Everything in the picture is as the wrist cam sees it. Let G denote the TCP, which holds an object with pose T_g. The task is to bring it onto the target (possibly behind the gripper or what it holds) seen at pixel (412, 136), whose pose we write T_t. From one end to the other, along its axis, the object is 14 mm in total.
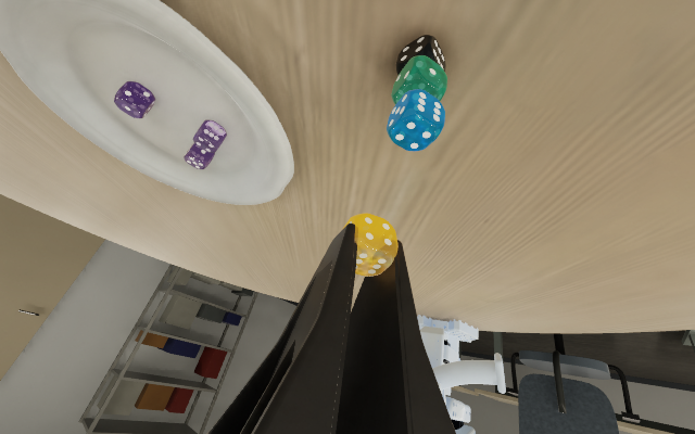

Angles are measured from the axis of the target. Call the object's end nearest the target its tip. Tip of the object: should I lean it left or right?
Right.
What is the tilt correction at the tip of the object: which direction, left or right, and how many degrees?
Right, 12.6°
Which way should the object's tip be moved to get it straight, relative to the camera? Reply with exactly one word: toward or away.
toward
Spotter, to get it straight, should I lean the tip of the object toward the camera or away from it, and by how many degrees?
Toward the camera, 14.7°
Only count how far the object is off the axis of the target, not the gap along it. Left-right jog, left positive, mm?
-9 mm
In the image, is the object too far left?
Yes
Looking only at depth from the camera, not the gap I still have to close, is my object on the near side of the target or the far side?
It's on the far side.
